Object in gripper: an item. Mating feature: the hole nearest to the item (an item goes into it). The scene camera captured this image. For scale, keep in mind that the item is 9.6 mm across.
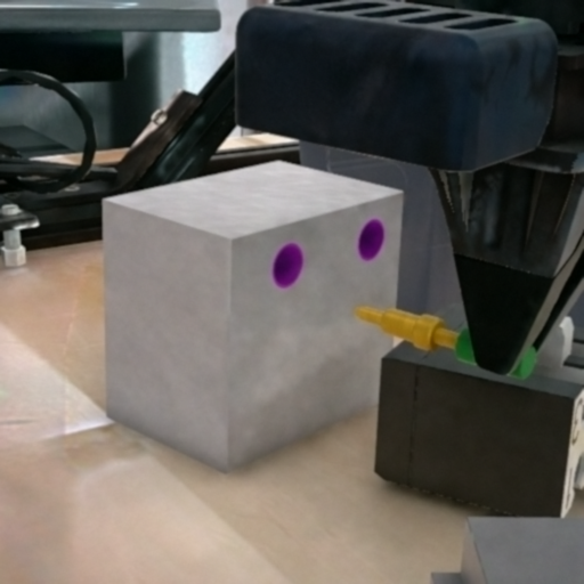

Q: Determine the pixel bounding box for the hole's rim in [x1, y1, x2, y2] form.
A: [274, 246, 301, 285]

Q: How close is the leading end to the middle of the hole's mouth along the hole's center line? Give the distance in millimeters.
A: 28.6 mm

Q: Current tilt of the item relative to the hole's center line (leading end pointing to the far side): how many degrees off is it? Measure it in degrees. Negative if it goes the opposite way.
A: -4.4

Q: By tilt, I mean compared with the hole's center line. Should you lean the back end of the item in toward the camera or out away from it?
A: toward

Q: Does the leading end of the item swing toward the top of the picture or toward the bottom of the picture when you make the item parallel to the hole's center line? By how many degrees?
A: 1.5° up

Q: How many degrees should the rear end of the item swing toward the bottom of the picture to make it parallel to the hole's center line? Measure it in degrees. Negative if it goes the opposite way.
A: +1.5

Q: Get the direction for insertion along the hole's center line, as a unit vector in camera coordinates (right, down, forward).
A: [-0.74, -0.25, 0.63]

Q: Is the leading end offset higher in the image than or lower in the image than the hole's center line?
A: Lower

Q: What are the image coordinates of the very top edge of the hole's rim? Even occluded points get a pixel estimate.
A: (294, 246)

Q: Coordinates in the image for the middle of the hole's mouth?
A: (287, 265)

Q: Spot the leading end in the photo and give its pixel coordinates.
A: (355, 311)

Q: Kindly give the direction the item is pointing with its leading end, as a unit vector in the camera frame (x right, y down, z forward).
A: [-0.79, -0.24, 0.56]

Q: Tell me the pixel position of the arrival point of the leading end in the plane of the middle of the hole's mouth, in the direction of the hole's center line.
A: (283, 287)

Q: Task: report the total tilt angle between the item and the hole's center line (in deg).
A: 4.6
